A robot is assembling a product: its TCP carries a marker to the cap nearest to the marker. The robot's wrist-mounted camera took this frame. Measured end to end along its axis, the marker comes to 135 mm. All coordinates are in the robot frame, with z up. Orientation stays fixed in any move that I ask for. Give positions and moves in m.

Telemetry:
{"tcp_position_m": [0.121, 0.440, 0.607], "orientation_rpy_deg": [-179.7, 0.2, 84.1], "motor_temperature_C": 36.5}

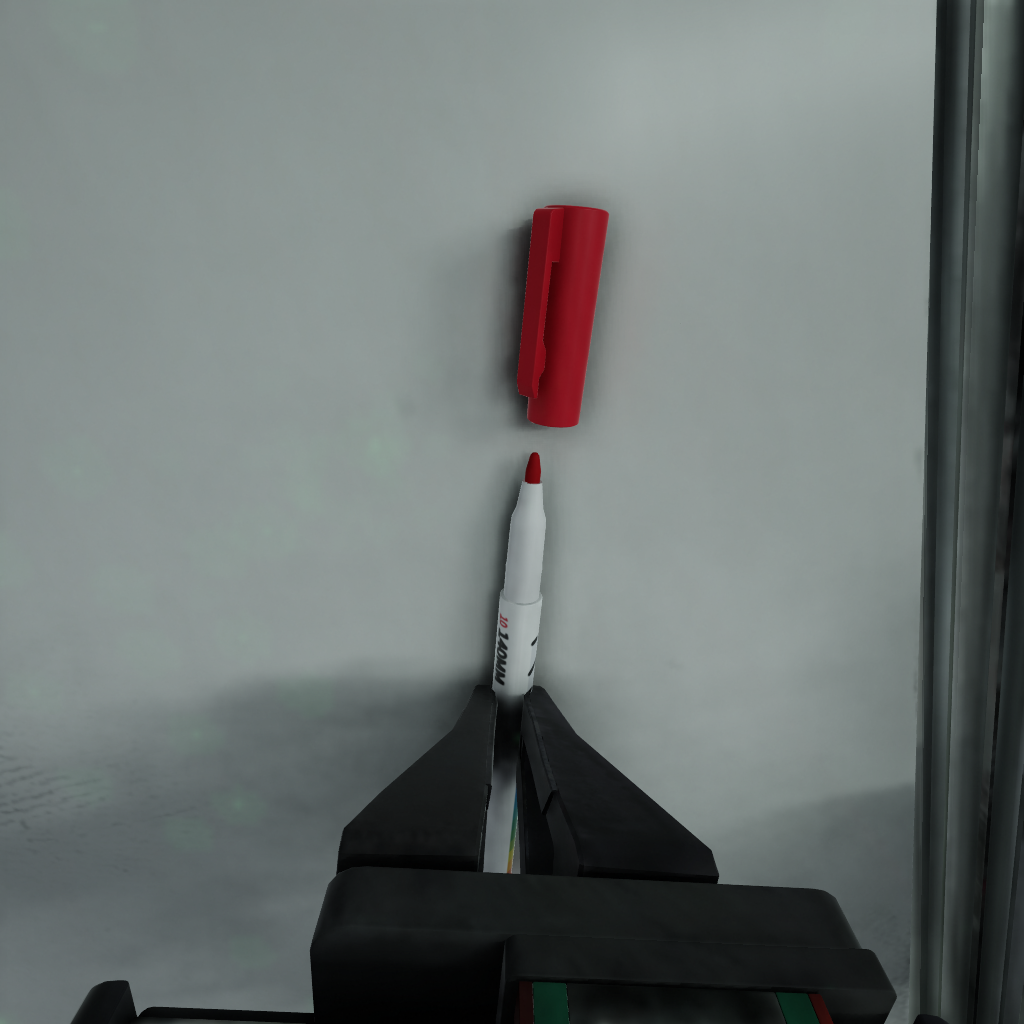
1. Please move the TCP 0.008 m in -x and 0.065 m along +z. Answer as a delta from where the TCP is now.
[-0.008, 0.000, 0.065]
